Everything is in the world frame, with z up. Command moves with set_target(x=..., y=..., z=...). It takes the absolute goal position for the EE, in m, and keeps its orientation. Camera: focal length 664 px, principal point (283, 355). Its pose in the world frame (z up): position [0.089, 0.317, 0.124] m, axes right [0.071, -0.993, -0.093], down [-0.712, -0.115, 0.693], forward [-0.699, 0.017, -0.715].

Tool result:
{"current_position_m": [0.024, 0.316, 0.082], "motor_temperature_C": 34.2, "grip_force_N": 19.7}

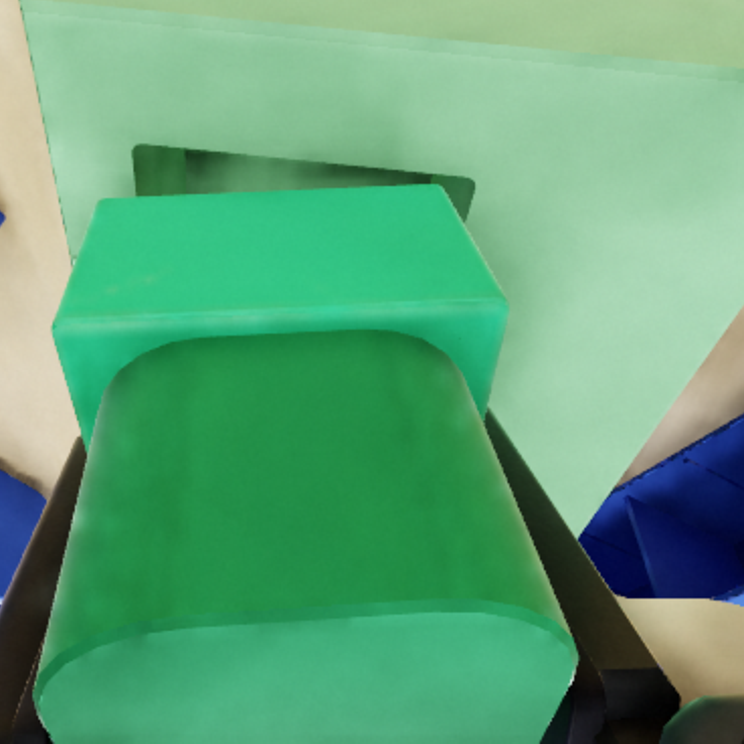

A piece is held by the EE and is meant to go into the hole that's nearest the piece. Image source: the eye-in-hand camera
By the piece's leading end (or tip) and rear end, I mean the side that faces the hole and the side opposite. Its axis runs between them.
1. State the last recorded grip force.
19.7 N
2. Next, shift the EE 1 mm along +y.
set_target(x=0.024, y=0.317, z=0.082)
